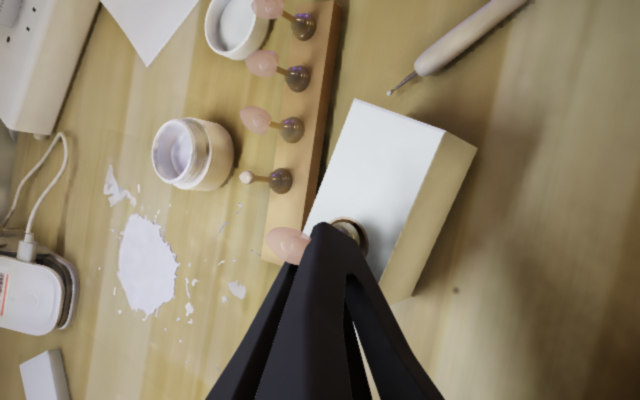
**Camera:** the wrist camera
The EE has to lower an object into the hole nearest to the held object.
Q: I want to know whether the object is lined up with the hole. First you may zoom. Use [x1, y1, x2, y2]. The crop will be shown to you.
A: [210, 120, 400, 310]
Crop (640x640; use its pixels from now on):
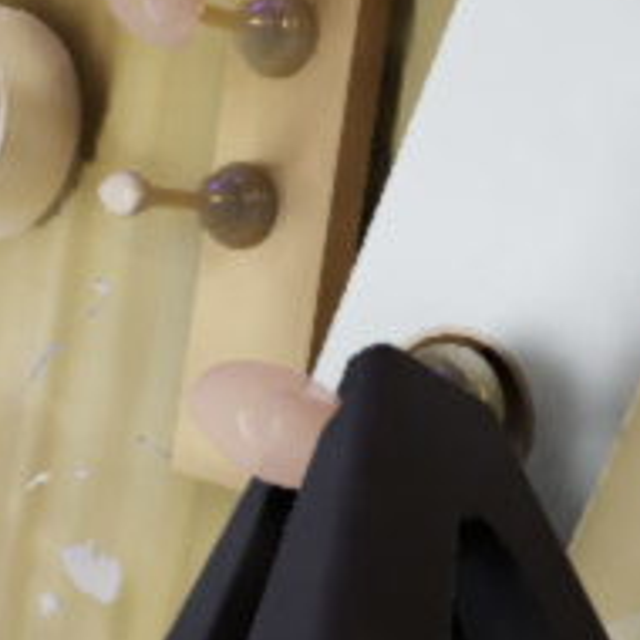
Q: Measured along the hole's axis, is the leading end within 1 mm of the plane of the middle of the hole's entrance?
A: No
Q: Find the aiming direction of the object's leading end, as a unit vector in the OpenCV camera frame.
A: [0.60, 0.02, 0.80]
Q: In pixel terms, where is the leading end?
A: (452, 408)
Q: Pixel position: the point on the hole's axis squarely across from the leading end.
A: (414, 421)
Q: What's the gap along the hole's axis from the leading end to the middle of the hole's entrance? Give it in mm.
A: 6 mm
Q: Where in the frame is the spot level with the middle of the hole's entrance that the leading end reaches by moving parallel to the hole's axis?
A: (486, 404)
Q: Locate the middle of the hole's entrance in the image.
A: (450, 417)
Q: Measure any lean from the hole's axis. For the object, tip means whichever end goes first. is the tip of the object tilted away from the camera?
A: no
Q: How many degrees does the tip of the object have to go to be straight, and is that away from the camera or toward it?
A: 4°, away from the camera
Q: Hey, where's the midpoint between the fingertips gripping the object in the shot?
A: (386, 405)
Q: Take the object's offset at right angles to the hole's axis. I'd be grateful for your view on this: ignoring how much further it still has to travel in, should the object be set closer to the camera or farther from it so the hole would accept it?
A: farther
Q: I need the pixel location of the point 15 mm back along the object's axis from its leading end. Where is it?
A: (348, 418)
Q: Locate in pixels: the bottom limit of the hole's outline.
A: (460, 502)
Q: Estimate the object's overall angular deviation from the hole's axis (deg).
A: 4
